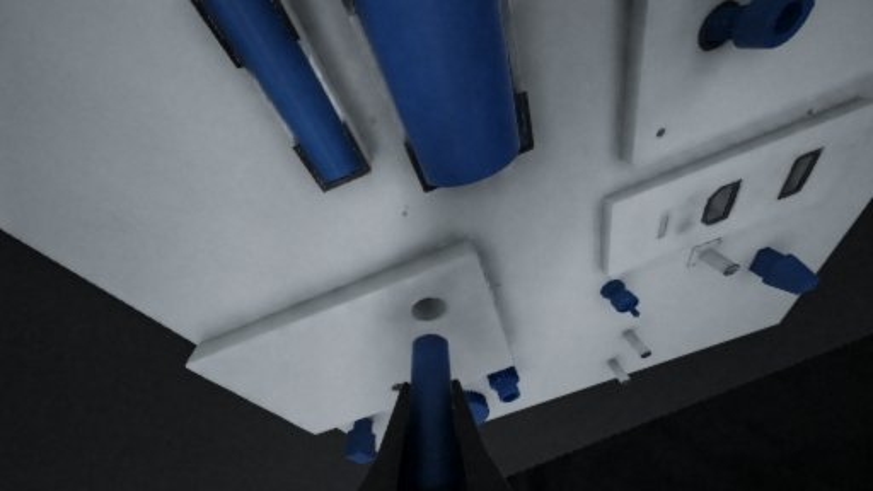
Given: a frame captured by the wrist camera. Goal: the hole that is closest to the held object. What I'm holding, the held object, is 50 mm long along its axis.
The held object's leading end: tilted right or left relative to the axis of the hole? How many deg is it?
right, 7 deg
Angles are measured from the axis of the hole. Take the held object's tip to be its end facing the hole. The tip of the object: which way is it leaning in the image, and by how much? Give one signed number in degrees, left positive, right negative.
-7°
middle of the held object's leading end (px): [430, 344]
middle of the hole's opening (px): [428, 309]
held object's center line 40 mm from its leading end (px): [433, 454]
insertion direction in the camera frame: [-0.16, -0.58, 0.80]
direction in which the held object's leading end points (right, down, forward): [-0.04, -0.57, 0.82]
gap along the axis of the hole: 20 mm
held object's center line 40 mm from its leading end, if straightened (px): [447, 453]
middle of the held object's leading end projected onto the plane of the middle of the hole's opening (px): [424, 310]
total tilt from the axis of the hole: 7 deg
